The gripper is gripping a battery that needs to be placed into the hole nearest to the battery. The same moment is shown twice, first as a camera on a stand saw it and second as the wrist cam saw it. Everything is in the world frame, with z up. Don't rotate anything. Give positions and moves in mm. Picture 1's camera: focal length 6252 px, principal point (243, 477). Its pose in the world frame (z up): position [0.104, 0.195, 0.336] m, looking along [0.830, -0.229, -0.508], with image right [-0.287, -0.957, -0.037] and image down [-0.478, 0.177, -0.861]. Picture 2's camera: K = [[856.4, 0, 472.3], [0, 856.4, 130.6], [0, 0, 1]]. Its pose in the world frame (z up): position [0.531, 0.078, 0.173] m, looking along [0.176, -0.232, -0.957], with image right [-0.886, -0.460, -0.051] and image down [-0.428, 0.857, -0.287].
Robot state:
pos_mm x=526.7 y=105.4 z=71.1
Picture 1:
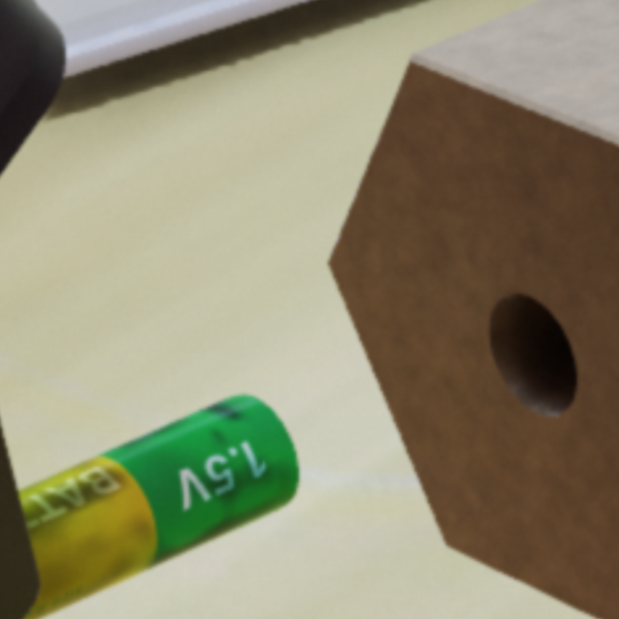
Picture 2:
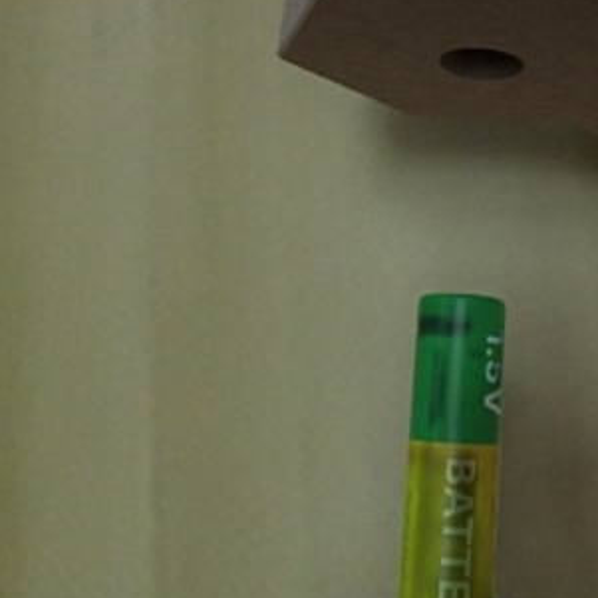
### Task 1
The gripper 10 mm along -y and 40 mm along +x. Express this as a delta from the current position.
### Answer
x=40.0 y=-10.0 z=0.0
